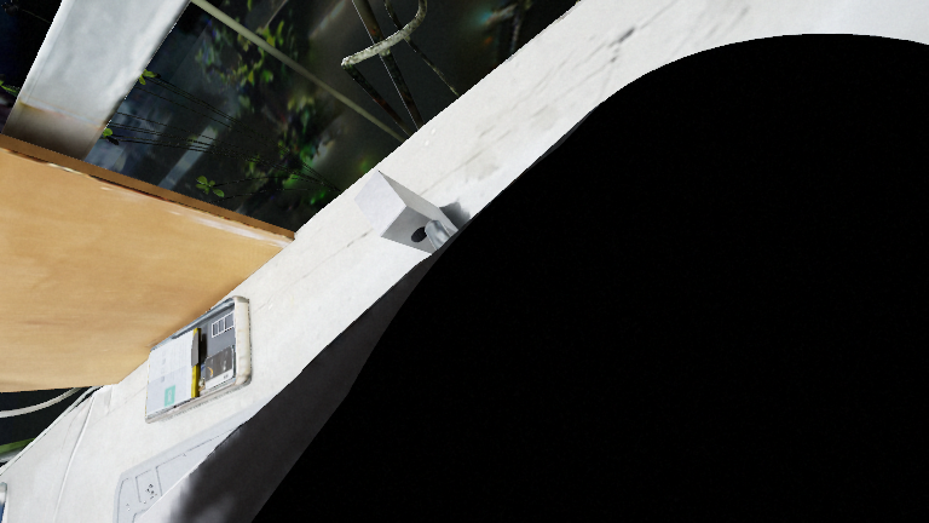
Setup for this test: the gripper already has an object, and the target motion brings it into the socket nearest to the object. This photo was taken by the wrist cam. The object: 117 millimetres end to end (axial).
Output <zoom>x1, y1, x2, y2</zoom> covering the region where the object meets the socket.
<zoom>370, 170, 500, 300</zoom>
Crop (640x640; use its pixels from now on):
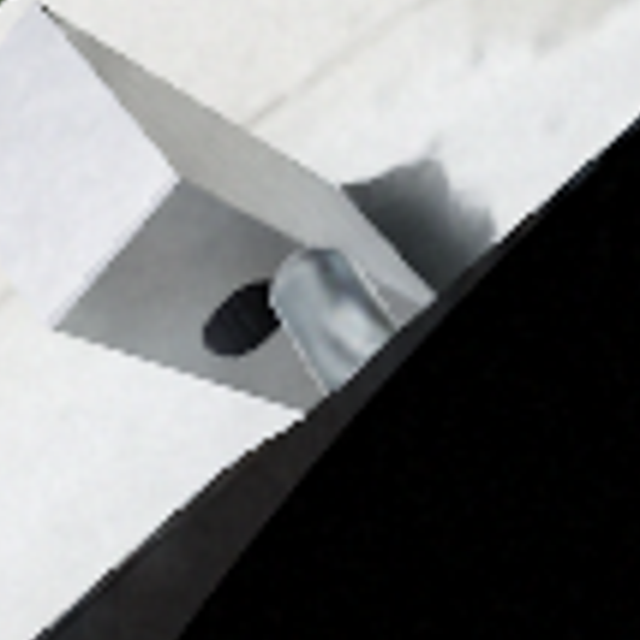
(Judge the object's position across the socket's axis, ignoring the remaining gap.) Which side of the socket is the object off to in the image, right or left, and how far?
Right, 7.5 mm
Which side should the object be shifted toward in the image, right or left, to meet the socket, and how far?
Left, 7.5 mm
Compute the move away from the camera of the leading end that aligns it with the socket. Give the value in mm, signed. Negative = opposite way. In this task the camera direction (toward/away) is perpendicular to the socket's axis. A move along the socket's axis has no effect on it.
7.7
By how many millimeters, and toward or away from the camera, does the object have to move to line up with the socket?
7.7 mm away from the camera.
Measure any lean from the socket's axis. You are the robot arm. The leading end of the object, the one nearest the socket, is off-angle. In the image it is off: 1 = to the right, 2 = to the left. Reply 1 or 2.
1
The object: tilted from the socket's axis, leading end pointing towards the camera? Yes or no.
No
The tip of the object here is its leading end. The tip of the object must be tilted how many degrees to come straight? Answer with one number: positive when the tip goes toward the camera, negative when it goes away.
+8°
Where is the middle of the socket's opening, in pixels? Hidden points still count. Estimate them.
(247, 320)
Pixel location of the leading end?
(307, 272)
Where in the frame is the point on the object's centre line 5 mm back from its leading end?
(327, 305)
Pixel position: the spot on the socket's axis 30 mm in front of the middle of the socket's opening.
(412, 528)
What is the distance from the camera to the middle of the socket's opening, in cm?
14.2 cm
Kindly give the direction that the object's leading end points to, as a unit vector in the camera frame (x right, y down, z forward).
[-0.46, -0.71, 0.54]
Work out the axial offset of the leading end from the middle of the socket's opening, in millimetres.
5.3
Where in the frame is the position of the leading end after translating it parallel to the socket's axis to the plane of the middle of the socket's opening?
(278, 237)
